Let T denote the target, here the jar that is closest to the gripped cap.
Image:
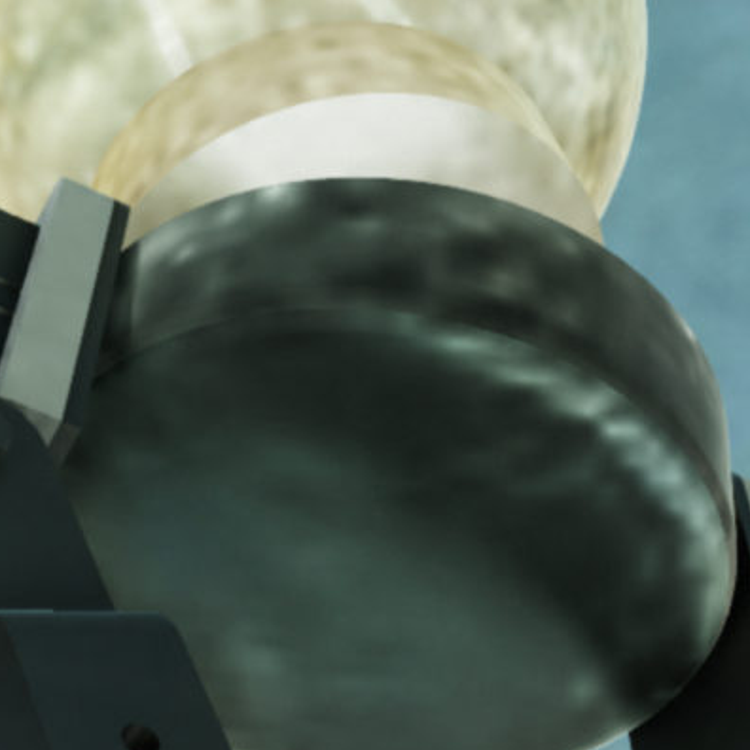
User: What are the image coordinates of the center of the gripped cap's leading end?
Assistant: [382, 441]
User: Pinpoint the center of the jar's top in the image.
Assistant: [351, 313]
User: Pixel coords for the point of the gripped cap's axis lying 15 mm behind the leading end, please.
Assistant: [368, 564]
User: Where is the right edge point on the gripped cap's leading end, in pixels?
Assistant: [725, 410]
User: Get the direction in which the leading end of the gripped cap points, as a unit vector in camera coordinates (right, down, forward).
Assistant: [0.09, -0.60, 0.79]
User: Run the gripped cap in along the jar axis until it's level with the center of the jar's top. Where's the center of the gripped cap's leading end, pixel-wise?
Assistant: [346, 320]
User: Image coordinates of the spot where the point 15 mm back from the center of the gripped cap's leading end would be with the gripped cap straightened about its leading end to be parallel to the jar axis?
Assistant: [417, 558]
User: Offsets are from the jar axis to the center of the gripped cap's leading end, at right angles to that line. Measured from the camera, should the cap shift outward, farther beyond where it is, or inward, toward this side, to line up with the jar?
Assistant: Inward
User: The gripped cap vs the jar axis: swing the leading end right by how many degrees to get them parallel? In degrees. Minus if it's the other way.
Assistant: -17
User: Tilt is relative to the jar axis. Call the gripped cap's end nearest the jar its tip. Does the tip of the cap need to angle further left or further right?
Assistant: Further left
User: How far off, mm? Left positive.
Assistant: 0.7 mm
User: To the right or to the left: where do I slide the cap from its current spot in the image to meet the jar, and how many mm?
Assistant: To the right, 0.7 mm
